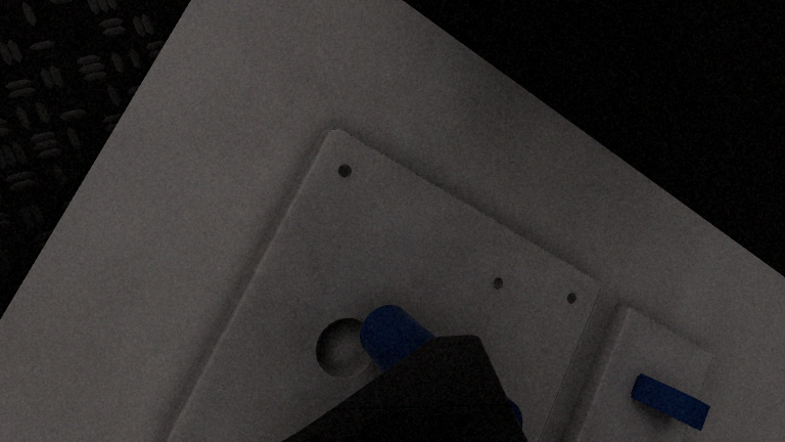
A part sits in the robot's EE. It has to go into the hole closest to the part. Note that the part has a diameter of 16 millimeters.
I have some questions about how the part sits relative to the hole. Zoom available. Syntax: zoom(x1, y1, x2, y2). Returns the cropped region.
zoom(290, 210, 480, 400)
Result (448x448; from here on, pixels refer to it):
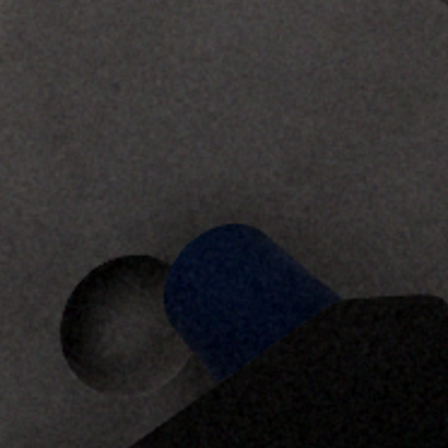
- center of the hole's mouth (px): (132, 326)
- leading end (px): (223, 283)
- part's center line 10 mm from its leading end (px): (259, 320)
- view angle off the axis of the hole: 22°
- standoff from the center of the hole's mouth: 3.5 mm
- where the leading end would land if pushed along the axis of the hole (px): (214, 276)
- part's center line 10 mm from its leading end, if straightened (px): (250, 306)
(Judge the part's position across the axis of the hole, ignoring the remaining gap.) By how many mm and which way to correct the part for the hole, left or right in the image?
10.6 mm left
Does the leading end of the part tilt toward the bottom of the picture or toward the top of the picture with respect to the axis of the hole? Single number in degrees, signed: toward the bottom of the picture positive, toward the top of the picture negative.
-11
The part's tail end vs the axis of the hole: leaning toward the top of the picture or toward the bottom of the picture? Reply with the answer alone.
down
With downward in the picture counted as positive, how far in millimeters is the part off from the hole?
-5.2 mm
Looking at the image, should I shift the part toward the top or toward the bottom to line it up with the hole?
Shift it toward the bottom of the image.
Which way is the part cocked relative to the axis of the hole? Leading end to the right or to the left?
left
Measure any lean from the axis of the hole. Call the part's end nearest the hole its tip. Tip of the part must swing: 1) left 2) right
2
